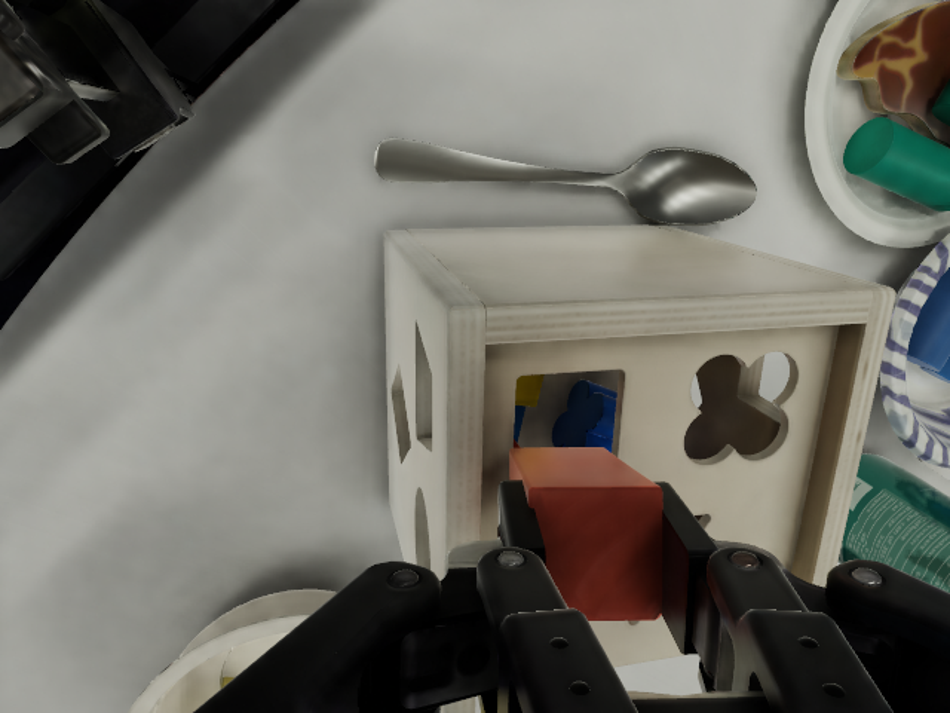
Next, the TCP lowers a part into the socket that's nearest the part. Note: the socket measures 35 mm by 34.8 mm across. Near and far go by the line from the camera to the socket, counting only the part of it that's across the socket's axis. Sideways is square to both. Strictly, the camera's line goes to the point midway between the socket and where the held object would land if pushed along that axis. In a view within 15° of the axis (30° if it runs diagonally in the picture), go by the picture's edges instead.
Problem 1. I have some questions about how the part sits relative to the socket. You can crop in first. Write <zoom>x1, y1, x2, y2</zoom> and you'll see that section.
<zoom>300, 223, 790, 713</zoom>
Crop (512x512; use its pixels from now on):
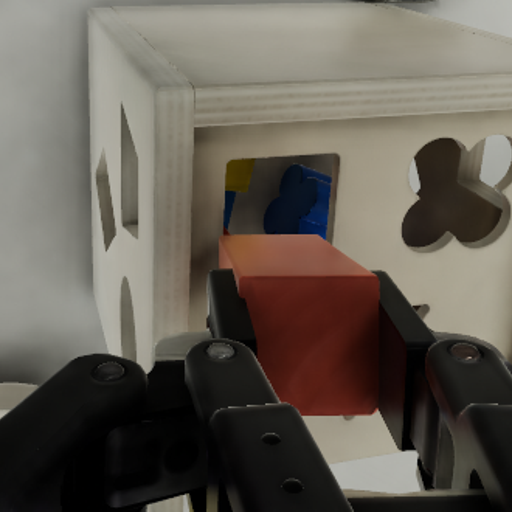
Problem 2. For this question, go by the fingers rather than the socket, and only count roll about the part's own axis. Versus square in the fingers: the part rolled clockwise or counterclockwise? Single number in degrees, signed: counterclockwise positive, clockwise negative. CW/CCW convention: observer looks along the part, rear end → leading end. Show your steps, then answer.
Across its leading end, its midline runs from (219, 285) to (319, 283)
Square in the fingers, that would run from (219, 284) to (319, 284)
So it's rolled about 1° counterclockwise
So: +1
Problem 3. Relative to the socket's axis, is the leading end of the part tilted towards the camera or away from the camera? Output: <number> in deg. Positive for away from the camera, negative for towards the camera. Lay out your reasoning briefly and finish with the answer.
If it were straight, the part would be seen about 36° from end-on
It's seen about 14° from end-on
Its rear end leans 36 - 14 = 22° towards the camera, so its leading end points away from the camera
So: +22
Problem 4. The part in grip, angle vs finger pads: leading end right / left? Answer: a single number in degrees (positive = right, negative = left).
0
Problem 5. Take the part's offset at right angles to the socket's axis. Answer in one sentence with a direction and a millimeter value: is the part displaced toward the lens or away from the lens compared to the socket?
It is displaced 10.6 mm away from the lens.
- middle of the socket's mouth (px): (280, 212)
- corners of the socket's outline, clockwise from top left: (226, 159), (340, 152), (330, 260), (221, 271)
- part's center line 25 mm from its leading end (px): (282, 305)
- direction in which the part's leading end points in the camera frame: [-0.02, -0.01, 1.00]
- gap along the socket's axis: 9.4 mm
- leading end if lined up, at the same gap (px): (292, 225)
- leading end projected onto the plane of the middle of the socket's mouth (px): (258, 268)
